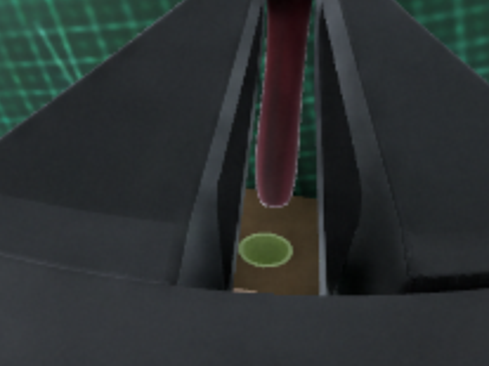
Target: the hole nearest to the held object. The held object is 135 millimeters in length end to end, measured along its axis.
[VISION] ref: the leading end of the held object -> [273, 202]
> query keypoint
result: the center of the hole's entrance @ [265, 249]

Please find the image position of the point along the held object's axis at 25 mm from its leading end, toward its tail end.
[279, 128]
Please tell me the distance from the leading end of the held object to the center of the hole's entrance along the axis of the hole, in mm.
29.3
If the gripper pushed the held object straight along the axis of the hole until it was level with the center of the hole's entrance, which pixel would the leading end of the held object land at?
[270, 269]
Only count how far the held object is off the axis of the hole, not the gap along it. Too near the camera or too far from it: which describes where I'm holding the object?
Too near the camera.
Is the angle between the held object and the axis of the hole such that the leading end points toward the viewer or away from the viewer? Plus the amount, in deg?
0°
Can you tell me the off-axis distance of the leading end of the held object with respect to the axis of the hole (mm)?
7.1
